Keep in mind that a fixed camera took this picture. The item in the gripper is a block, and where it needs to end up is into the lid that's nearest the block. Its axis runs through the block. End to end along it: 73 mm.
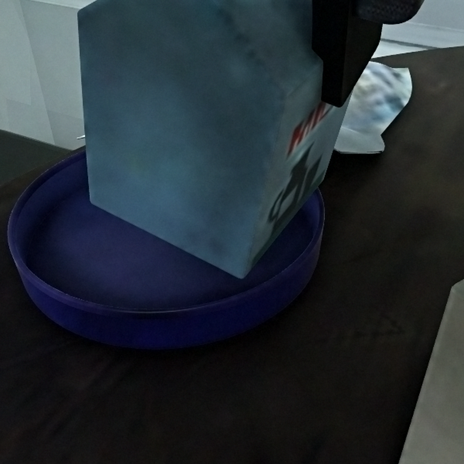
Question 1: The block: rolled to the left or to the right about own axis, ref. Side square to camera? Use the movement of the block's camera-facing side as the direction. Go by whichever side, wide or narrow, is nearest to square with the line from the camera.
left
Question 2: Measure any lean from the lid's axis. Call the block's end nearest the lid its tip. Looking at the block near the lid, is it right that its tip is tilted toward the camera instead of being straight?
No
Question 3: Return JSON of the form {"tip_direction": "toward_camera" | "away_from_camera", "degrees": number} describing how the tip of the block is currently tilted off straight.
{"tip_direction": "away_from_camera", "degrees": 8}
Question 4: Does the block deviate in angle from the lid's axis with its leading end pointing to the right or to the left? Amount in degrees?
6° left
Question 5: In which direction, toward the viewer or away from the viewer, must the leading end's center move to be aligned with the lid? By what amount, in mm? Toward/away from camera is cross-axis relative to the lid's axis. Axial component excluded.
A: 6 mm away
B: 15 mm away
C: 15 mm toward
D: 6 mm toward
A
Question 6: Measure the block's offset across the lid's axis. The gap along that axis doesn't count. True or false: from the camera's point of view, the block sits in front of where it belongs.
True
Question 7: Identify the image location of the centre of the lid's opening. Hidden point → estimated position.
(169,202)
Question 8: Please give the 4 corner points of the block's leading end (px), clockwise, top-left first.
(88,203), (191,122), (324,180), (242,283)
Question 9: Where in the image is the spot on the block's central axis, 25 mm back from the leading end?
(221,118)
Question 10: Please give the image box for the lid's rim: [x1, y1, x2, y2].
[12, 132, 319, 308]
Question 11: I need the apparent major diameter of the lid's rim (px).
307
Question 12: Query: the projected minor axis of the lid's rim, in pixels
174
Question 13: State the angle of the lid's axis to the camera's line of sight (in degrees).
56
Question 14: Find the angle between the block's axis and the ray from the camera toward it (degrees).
50
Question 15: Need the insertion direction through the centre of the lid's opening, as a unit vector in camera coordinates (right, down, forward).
[0.00, 0.78, 0.62]
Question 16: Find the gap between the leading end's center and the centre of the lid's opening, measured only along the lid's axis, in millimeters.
7
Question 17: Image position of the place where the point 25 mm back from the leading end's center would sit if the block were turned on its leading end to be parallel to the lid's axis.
(209,111)
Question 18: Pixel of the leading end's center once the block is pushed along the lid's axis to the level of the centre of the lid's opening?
(214,211)
